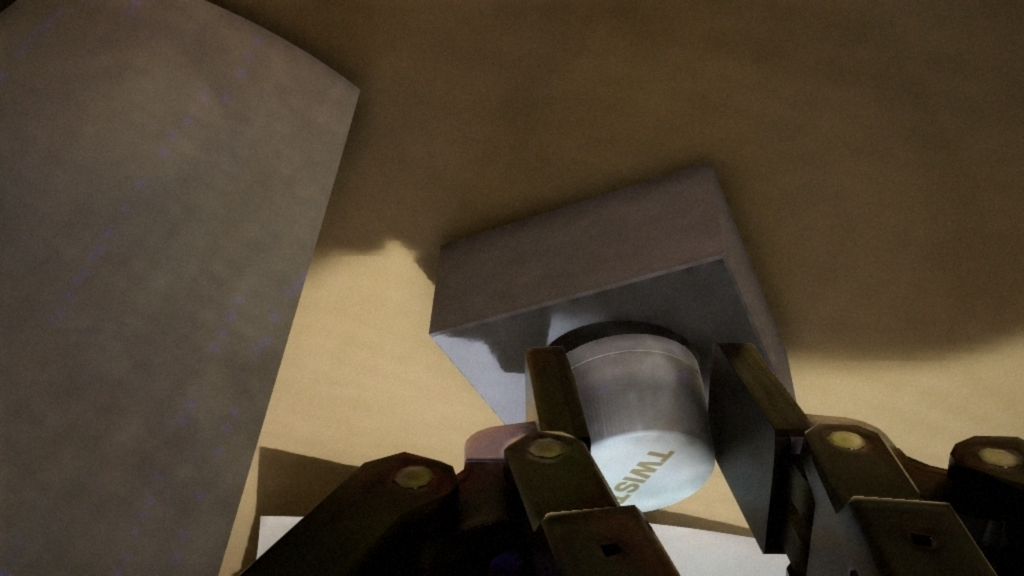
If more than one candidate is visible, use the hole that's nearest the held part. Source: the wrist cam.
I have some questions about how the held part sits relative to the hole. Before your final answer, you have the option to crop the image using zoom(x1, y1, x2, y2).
zoom(470, 246, 800, 576)
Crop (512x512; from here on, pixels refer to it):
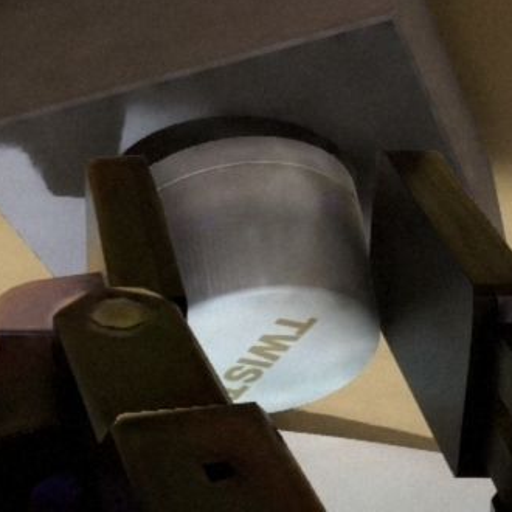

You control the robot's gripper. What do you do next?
Swing the held part's tail end 7 deg to the left, pivoting on its leading end. Move the held part 0.1 cm away from the viewer. Then push it straight in.

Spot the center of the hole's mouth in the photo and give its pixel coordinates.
[230, 192]

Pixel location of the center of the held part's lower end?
[232, 213]

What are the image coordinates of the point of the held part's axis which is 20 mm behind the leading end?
[259, 345]

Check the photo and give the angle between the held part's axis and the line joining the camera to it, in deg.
54 deg

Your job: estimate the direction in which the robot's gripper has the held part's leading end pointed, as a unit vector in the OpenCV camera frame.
[-0.08, -0.73, 0.68]

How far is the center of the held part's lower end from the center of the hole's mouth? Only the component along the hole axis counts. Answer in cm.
0.4 cm

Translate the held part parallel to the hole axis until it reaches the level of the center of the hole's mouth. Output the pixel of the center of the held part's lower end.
[231, 189]

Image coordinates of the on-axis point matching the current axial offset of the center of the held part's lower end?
[231, 217]

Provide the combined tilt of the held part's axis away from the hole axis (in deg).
7 deg
